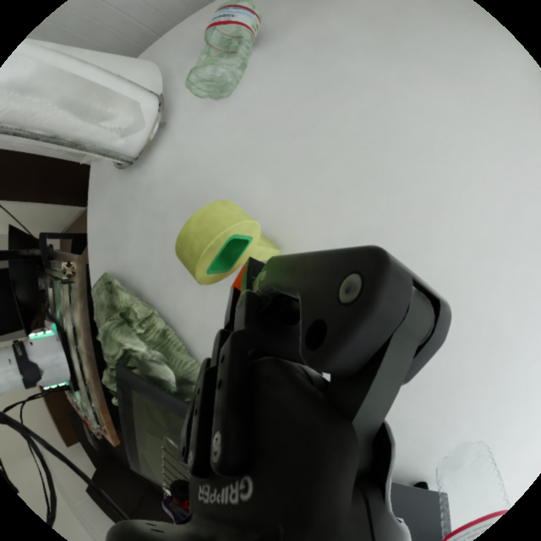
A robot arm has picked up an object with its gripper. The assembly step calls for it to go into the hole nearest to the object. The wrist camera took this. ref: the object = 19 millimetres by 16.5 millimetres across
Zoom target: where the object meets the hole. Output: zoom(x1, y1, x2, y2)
zoom(180, 210, 280, 310)
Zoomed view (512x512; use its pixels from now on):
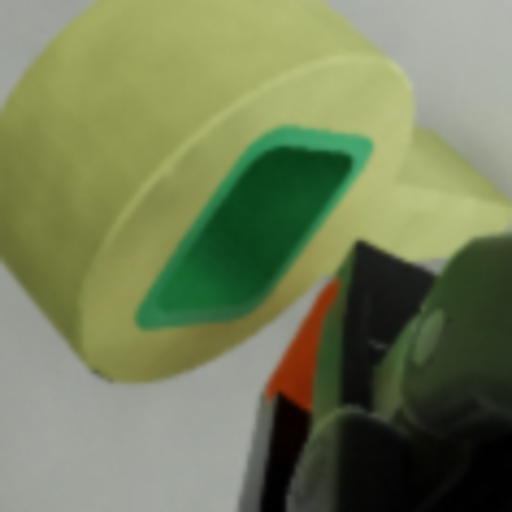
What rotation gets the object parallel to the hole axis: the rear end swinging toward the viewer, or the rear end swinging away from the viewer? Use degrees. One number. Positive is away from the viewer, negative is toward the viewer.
-11
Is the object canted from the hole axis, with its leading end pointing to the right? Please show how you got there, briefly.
Leading end at (313, 320)
10 mm back along its center line: (383, 369)
If it were straight, that would be at (370, 379)
The difference has a component of 15.7 px to the right
At about 8.72 px/mm, that's 15.7 / 8.72 = 1.8 mm
Its rear end leans asin(1.8 / 10) = 10° that way, so its leading end points to the left
So: No
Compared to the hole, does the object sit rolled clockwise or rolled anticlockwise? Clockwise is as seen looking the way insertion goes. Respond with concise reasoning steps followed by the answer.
Across its leading end, its midline runs from (280, 376) to (348, 260)
Matched to the hole, that would run from (276, 379) to (352, 258)
So it's rolled about 8° anticlockwise
So: Anticlockwise
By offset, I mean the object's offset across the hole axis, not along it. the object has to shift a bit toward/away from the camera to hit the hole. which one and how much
toward, 6.6 mm
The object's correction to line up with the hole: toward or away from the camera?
Toward
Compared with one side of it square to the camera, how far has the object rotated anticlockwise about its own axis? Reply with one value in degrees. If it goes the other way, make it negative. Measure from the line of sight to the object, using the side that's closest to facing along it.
30
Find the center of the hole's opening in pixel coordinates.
(257, 231)
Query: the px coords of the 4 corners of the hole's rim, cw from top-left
(261, 143), (363, 154), (254, 304), (144, 314)
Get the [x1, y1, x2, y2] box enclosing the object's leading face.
[251, 241, 373, 401]
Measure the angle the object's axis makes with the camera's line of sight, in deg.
81
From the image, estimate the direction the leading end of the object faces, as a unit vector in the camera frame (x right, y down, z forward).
[-0.82, -0.57, 0.06]
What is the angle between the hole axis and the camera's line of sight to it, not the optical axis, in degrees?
65
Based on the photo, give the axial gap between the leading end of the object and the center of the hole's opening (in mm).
10.1
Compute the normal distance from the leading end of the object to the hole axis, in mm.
7.0
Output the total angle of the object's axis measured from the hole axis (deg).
15
